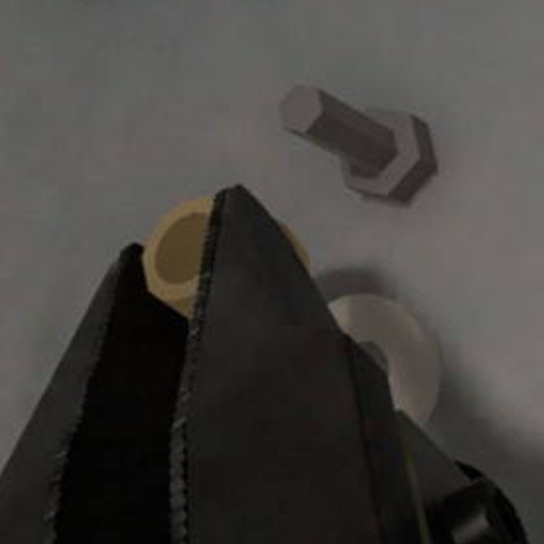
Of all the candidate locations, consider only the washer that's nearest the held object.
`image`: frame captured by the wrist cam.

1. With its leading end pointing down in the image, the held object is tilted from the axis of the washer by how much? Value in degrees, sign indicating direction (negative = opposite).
+13
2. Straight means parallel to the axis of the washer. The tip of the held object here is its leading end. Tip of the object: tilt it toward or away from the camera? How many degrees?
Away, 8°
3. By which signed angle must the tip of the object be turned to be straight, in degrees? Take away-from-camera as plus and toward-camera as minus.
+8°
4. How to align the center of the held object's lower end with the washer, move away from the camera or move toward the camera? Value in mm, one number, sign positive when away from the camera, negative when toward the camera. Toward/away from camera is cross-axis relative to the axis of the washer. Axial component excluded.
-3.4
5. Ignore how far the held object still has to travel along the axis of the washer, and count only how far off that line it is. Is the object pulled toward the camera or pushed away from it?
pushed
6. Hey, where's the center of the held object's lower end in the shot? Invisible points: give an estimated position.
(245, 291)
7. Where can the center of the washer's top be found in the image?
(357, 373)
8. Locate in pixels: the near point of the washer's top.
(429, 394)
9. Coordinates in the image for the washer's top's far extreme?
(291, 353)
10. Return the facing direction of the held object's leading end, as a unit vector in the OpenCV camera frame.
[0.61, 0.49, 0.62]
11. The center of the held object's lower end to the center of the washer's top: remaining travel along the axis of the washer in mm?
17.4 mm
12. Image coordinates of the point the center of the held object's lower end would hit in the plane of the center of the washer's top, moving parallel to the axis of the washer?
(340, 321)
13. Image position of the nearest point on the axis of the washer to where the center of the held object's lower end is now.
(262, 348)
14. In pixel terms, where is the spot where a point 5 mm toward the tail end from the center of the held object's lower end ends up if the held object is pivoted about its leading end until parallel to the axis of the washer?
(214, 281)
